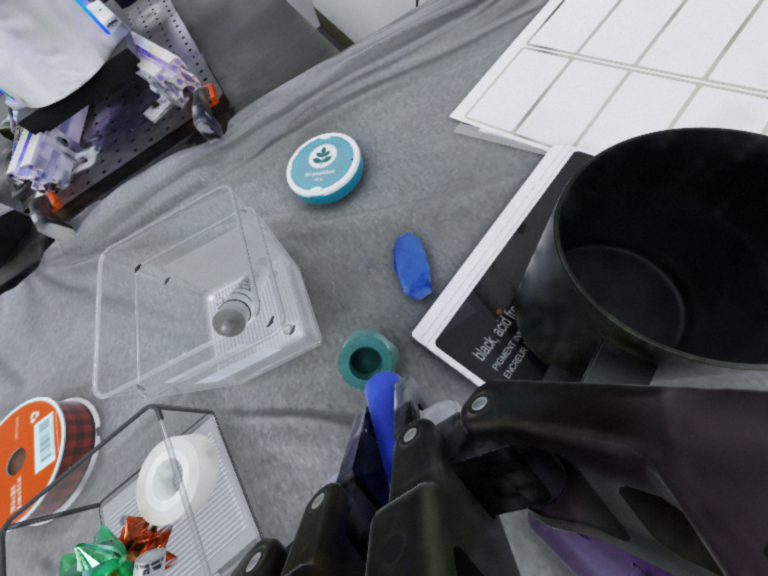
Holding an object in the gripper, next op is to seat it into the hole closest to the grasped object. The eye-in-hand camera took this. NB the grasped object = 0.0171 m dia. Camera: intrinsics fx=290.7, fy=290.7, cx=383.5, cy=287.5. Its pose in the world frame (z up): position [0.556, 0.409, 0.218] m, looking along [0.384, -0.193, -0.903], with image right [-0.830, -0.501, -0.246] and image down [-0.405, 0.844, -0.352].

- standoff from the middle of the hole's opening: 34 mm

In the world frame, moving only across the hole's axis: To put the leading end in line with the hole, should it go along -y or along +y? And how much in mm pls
3 mm +y
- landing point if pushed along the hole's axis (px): (380, 365)

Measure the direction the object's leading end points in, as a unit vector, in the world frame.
[0.68, -0.38, -0.62]

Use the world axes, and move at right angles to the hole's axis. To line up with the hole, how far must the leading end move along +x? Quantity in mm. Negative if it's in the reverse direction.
+7

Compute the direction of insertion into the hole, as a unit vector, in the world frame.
[0.43, -0.17, -0.88]
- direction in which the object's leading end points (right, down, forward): [-0.22, -0.38, 0.90]

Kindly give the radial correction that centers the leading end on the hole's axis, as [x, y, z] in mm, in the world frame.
[7.1, 3.2, 2.8]
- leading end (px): (383, 387)

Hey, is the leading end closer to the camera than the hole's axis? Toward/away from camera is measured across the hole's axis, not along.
no

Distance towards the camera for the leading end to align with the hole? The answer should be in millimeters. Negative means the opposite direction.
+2

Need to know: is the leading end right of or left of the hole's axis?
right

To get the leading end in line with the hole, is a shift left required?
yes
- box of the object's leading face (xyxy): [364, 371, 402, 402]

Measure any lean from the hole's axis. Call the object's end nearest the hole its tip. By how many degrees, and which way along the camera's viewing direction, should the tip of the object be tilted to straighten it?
23° away from the camera

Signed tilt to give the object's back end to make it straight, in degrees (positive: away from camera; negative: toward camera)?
-23°
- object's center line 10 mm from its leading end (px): (389, 404)

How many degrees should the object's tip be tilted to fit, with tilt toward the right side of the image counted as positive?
9°

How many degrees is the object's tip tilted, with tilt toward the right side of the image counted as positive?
-9°
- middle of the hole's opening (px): (365, 363)
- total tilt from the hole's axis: 24 degrees
